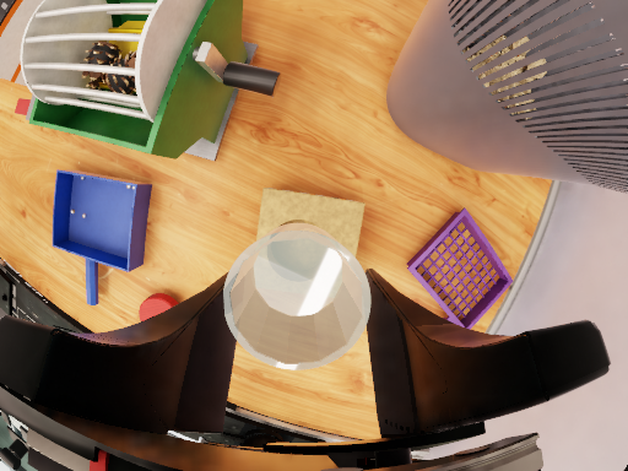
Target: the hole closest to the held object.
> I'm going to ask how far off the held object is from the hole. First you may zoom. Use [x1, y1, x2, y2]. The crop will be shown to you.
[130, 110, 380, 360]
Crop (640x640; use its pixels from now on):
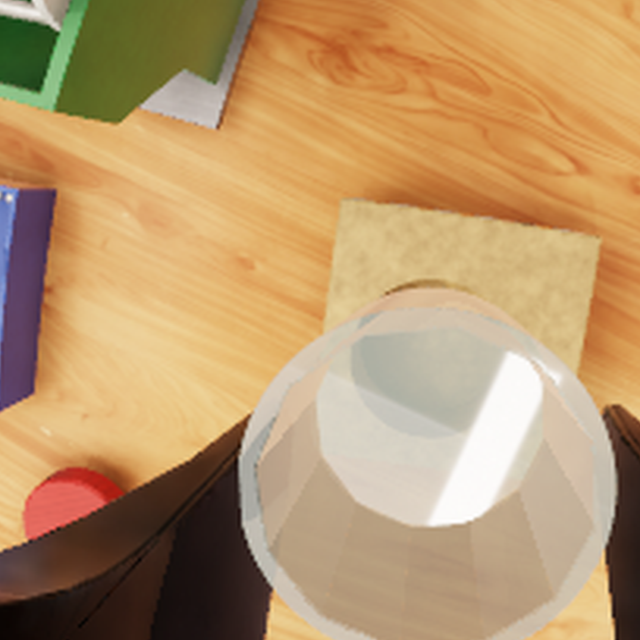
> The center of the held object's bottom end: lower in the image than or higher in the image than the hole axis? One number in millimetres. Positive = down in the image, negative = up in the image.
-11.5
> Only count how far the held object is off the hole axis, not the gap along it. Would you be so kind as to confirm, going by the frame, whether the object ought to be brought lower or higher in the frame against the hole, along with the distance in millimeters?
Lower, 11.5 mm
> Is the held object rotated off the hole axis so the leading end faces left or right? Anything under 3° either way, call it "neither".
neither
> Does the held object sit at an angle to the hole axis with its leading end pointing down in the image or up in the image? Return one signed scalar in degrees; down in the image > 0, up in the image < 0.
4.4
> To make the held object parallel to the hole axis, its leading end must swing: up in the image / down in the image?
Up
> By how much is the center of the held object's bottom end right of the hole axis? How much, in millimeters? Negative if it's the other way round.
-0.5
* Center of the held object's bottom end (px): (430, 411)
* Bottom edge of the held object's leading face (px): (432, 527)
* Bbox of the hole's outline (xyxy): [350, 279, 512, 437]
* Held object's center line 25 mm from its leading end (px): (429, 436)
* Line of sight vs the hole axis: 12.5°
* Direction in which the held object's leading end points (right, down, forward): [-0.04, -0.09, 1.00]
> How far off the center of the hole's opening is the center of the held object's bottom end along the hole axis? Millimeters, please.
Hard to tell from nearly end-on: roughly 85 to 115 mm. A look from the side would settle it.
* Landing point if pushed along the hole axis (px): (429, 331)
